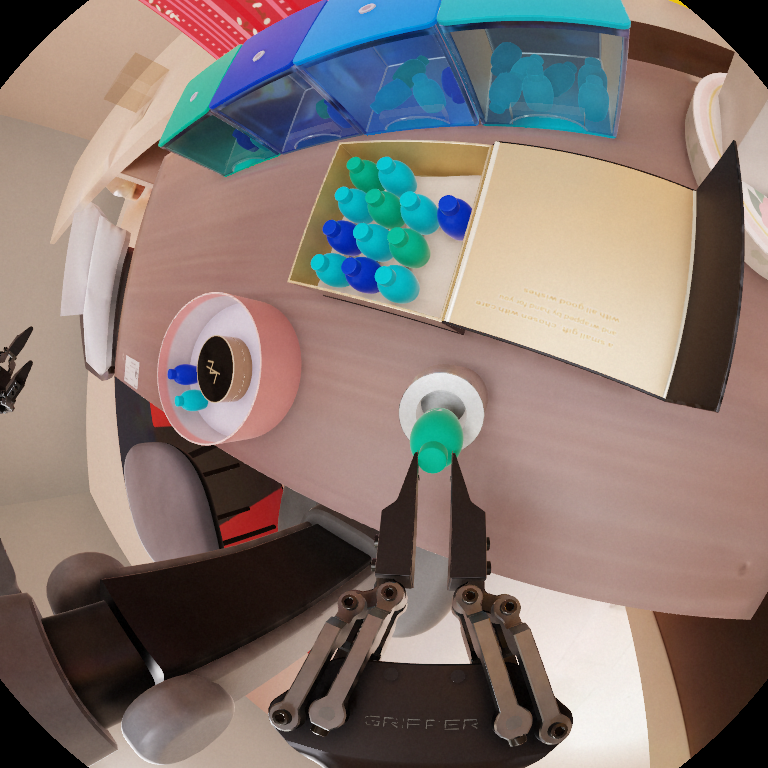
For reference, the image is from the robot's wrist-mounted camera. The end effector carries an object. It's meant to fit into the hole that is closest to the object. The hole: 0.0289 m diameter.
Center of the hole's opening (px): [441, 415]
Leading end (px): [439, 427]
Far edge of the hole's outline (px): [436, 438]
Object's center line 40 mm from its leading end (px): [432, 460]
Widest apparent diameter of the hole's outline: 51 px
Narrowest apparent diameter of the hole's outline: 49 px
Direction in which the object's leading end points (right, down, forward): [0.23, -0.25, 0.94]
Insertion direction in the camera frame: [0.22, -0.21, 0.95]
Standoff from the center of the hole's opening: 6.5 mm
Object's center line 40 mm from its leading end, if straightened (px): [432, 457]
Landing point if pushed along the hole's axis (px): [440, 423]
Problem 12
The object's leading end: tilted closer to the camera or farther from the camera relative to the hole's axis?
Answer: Closer
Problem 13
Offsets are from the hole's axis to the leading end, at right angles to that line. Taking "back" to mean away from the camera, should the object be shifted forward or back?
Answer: forward
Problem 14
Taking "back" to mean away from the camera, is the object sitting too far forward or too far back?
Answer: too far back
